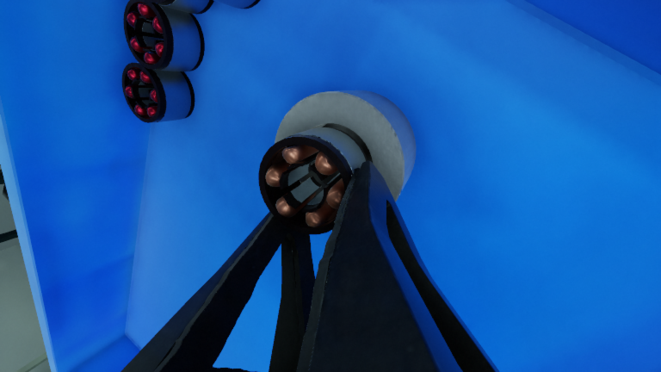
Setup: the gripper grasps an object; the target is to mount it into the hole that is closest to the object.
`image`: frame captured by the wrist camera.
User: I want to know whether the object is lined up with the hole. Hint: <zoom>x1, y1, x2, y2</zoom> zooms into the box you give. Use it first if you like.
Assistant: <zoom>250, 70, 420, 240</zoom>
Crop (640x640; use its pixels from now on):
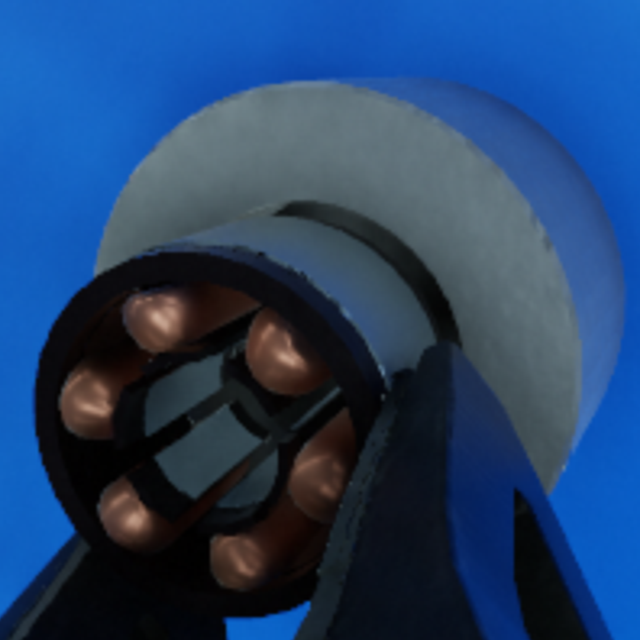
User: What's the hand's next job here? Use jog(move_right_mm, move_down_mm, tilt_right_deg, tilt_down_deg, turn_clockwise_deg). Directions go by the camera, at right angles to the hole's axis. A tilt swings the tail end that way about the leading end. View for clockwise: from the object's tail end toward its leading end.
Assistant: jog(0.3, -0.3, -4, 1, 0)
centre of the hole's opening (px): (308, 364)
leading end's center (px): (294, 374)
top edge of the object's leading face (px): (294, 215)
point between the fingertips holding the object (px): (289, 465)
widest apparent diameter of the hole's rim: 323 px
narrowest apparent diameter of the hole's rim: 280 px
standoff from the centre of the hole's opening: 3.2 mm
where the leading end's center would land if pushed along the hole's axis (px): (306, 366)
